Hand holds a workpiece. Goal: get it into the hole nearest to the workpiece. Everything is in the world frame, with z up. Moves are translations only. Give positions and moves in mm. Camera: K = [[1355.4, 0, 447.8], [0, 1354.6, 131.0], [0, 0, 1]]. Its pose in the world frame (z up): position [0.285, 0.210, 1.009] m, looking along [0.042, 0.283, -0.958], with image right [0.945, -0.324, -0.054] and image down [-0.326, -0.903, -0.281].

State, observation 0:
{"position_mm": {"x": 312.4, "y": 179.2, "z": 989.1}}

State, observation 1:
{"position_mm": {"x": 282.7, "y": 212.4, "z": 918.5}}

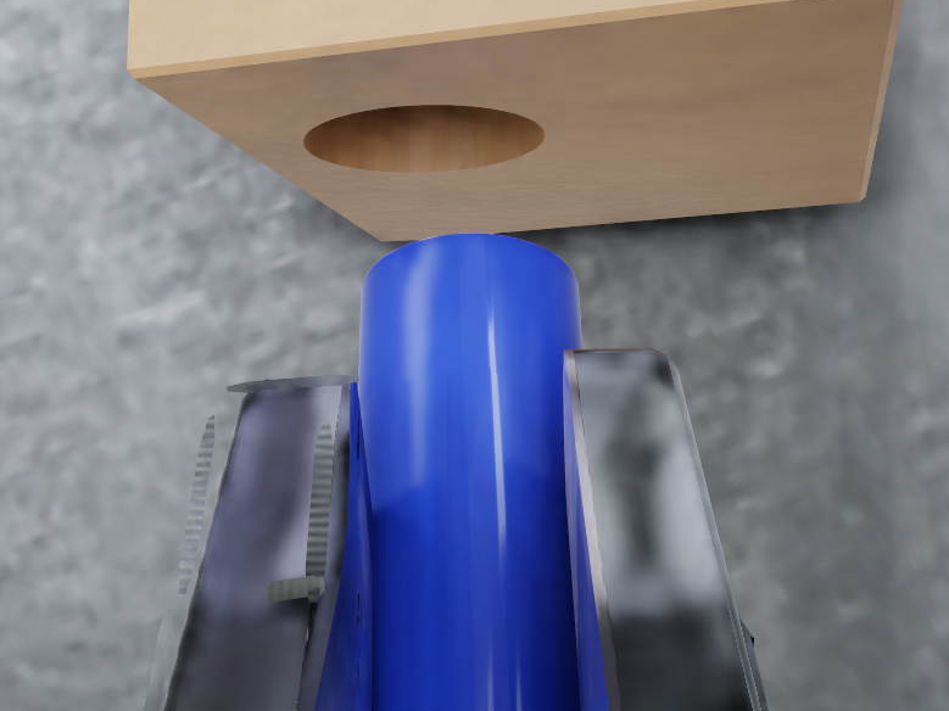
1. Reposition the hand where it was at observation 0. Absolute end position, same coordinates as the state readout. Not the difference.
{"x": 312.4, "y": 179.2, "z": 989.1}
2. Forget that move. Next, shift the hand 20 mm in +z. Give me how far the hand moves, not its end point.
{"x": 0.0, "y": 0.0, "z": 20.0}
